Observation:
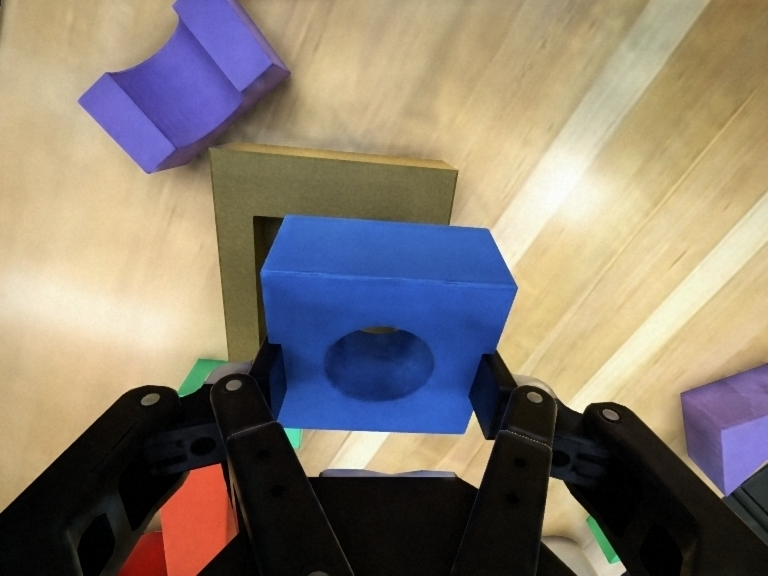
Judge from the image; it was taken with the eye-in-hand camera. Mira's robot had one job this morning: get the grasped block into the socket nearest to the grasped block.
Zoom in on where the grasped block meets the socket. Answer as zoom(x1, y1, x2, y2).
zoom(170, 40, 590, 460)
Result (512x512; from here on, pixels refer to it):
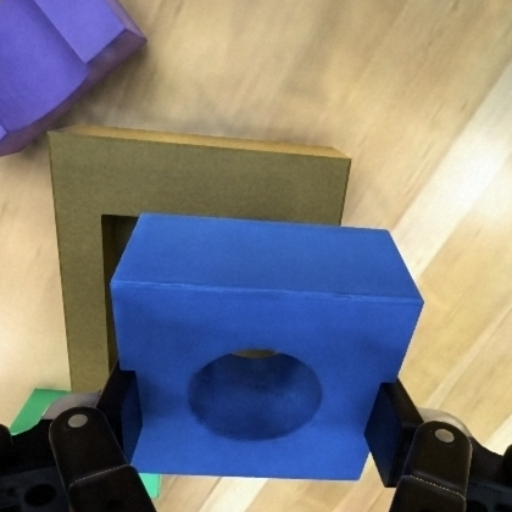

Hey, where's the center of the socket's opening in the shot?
(196, 308)

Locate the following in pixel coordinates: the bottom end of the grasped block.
(256, 318)

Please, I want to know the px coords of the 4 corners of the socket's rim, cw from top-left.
(100, 213), (295, 228), (275, 387), (109, 379)

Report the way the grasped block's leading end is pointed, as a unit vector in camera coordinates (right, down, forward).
[-0.02, -0.60, 0.80]

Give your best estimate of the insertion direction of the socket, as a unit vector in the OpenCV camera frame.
[-0.04, -0.42, 0.91]

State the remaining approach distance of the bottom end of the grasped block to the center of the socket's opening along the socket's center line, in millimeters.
35 mm

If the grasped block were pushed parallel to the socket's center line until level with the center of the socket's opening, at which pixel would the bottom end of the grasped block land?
(253, 280)

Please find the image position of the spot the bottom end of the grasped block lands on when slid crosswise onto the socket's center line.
(188, 350)

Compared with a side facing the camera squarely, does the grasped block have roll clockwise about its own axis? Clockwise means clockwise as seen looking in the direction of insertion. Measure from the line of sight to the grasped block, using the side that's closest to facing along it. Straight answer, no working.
yes

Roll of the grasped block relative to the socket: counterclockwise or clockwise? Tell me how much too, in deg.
counterclockwise, 1°

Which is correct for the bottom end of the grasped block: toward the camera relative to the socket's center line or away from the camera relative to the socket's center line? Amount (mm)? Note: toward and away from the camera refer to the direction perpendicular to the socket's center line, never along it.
toward, 15 mm

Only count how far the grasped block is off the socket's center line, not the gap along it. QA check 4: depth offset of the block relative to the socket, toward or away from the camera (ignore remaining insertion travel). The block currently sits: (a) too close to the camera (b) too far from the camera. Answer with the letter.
a

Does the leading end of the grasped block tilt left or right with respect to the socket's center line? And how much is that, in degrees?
0°

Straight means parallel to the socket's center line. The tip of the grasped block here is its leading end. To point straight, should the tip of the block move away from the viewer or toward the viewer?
away

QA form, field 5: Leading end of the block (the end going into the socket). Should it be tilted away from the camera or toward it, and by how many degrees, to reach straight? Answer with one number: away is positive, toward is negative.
12°
